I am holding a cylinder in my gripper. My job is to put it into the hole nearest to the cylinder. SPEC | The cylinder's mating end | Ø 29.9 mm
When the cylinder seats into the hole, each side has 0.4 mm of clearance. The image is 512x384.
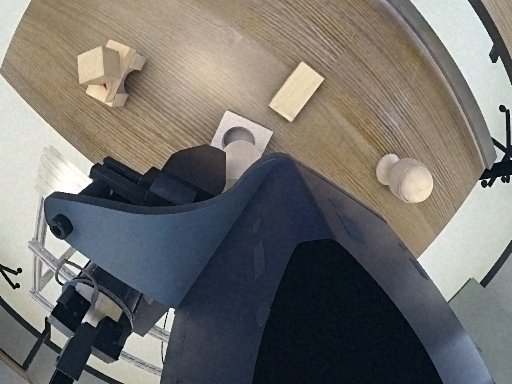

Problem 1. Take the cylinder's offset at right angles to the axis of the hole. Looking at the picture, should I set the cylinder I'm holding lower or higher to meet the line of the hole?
higher

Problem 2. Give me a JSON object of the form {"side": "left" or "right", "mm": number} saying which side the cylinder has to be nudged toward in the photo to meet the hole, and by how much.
{"side": "left", "mm": 2.7}
